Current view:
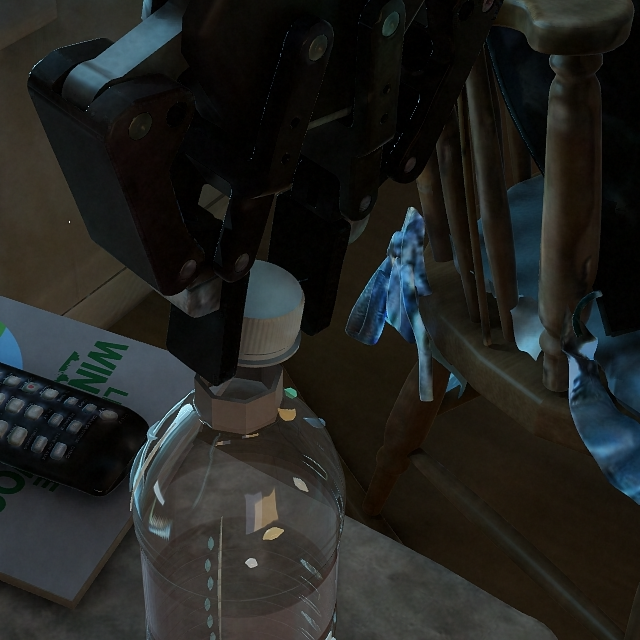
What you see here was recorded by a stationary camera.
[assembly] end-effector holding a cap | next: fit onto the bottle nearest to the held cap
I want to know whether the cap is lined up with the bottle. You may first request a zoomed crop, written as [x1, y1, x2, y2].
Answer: [150, 230, 330, 410]
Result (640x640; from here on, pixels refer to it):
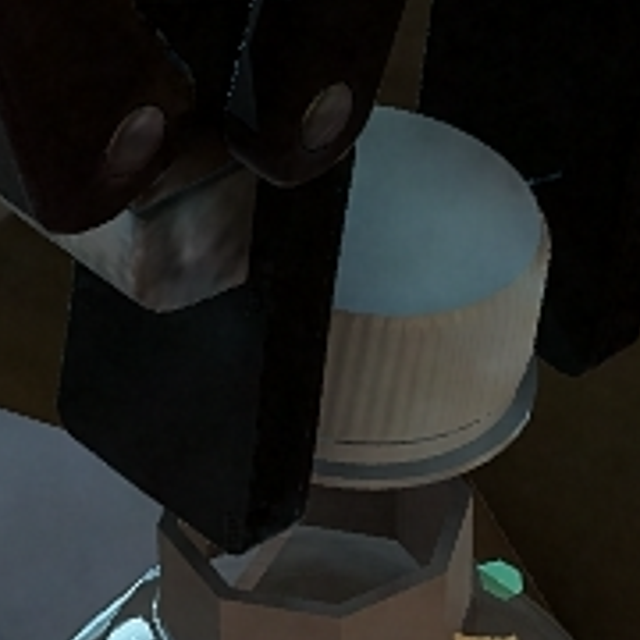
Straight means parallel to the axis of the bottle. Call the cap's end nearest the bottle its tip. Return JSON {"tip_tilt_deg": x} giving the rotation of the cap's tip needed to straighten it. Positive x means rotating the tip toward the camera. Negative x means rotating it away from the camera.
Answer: {"tip_tilt_deg": -2}
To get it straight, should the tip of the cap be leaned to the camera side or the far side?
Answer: Lean it 2° to the far side.
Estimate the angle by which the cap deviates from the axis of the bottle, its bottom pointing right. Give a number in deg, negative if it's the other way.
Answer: -7
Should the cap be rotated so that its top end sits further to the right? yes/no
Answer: no
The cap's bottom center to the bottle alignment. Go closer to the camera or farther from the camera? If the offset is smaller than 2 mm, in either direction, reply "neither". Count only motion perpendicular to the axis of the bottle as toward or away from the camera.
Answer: closer
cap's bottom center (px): (342,363)
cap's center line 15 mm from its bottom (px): (367,212)
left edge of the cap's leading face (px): (147,345)
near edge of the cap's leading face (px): (345,490)
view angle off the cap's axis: 51 deg
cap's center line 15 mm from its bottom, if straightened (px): (342,216)
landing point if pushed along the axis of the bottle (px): (343,412)
